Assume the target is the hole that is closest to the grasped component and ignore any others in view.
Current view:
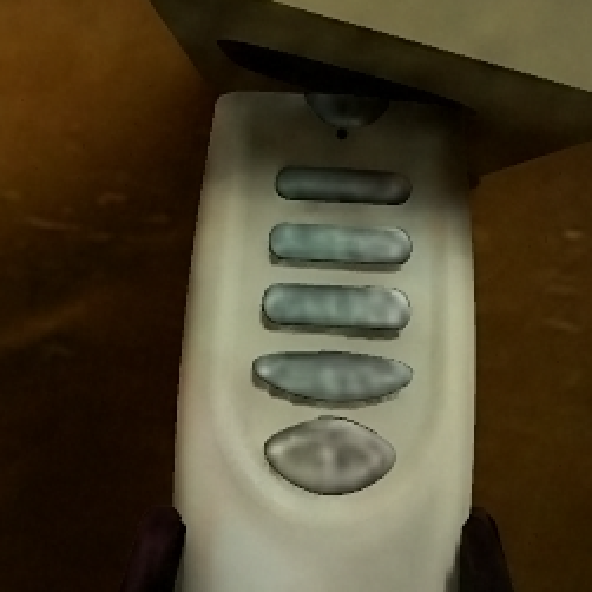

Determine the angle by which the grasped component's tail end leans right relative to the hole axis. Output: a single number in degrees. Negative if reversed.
11.8
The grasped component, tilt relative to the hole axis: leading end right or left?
Left
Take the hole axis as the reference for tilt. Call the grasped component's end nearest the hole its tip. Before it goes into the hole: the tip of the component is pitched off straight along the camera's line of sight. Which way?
Away from the lens
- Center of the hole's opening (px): [347, 85]
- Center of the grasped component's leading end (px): [340, 111]
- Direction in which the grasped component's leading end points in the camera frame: [0.02, -0.96, 0.29]
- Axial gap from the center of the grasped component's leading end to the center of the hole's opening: 6 mm
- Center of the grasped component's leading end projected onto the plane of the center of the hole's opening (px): [347, 85]
